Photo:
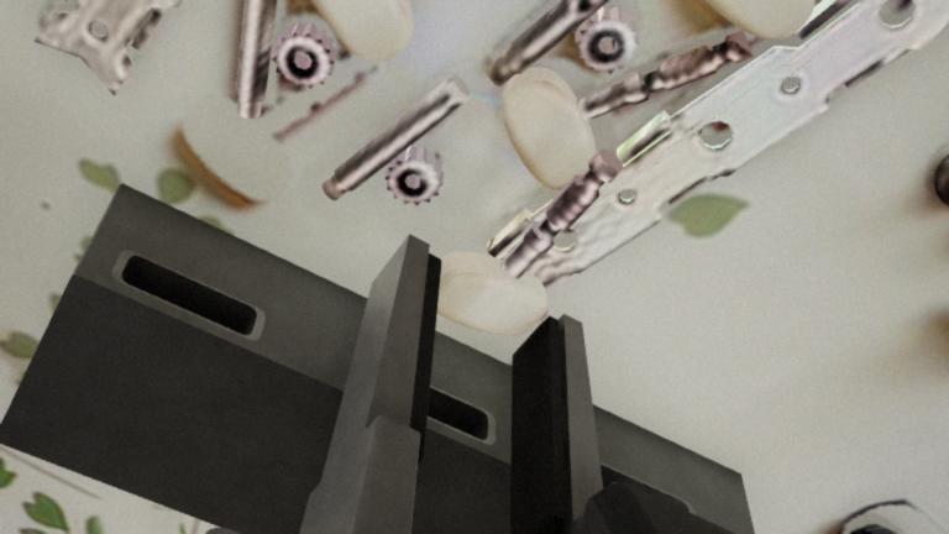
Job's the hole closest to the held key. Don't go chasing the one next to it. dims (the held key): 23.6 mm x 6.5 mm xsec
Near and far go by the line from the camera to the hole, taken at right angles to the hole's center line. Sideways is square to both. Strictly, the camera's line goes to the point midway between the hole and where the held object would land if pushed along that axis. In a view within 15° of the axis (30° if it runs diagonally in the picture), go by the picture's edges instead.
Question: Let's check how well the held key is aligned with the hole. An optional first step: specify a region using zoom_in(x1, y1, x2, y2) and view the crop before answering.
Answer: zoom_in(290, 124, 700, 534)
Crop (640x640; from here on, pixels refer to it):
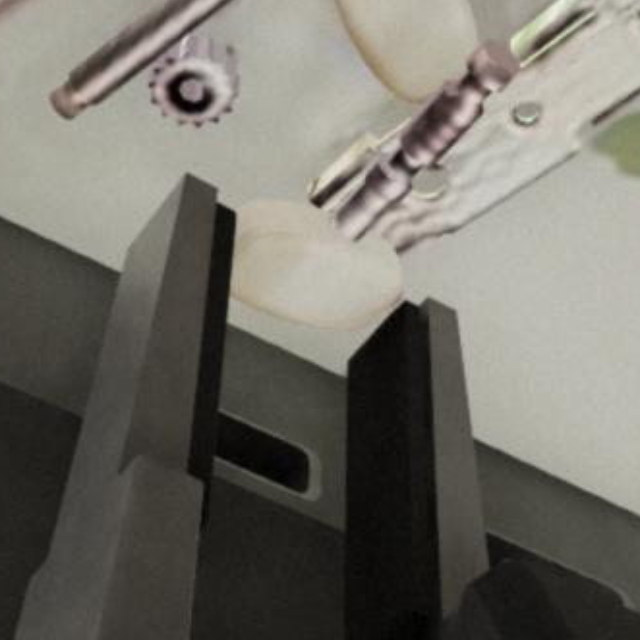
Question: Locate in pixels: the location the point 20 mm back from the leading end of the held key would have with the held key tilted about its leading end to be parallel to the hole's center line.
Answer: (369, 186)
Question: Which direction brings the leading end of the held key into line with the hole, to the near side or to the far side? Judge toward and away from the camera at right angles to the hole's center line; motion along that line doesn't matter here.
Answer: Far side
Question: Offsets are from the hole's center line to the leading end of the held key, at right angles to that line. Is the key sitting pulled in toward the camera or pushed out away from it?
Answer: Pulled in toward the camera, 3 mm.
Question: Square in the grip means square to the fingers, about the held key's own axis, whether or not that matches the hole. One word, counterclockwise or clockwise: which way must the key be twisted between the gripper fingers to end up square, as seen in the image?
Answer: clockwise
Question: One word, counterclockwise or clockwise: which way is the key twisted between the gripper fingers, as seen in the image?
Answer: counterclockwise
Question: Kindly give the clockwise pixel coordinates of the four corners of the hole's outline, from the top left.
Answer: (138, 375), (309, 452), (308, 497), (131, 419)
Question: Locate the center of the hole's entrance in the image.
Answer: (223, 436)
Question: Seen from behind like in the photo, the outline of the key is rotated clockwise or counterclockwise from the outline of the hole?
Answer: counterclockwise
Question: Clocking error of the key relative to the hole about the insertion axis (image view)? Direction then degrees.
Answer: CCW 14 deg
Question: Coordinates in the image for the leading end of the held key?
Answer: (275, 304)
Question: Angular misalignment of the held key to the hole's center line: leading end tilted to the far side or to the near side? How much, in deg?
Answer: 0 degrees
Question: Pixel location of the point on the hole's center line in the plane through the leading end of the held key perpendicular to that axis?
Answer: (318, 321)
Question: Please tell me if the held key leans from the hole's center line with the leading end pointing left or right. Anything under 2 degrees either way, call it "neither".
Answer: Left
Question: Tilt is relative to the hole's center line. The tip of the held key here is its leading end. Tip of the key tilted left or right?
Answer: Left
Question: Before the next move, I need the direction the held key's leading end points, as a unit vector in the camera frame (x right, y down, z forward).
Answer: [-0.56, 0.64, 0.53]
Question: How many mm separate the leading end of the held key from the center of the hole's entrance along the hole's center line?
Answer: 22 mm
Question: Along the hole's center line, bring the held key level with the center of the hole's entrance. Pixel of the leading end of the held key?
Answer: (182, 420)
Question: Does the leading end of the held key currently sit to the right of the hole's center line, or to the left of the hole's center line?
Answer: Left
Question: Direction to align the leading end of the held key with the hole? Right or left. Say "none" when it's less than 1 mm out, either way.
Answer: Right
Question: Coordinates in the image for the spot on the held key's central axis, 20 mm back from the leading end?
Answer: (376, 192)
